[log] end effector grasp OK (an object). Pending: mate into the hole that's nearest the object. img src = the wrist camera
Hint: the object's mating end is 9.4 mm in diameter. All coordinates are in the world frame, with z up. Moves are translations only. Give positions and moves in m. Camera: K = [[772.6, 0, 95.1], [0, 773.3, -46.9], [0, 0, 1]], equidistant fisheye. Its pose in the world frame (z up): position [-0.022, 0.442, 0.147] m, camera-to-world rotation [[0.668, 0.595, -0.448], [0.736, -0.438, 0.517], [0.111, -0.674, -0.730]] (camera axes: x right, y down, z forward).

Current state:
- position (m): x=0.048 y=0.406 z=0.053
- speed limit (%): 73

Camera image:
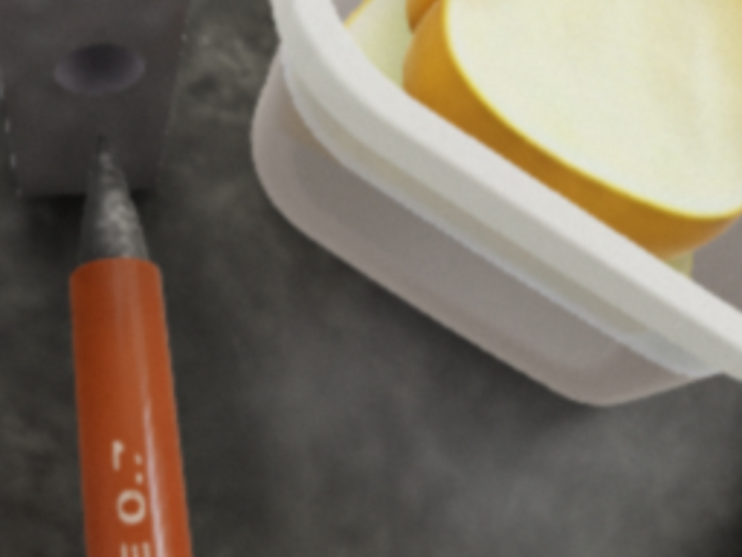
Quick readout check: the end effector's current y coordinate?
0.406
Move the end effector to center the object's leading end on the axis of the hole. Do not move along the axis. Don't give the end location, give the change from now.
x=0.000 y=0.000 z=0.000
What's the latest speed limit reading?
73%
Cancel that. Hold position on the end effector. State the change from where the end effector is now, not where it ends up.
x=0.000 y=0.000 z=0.000
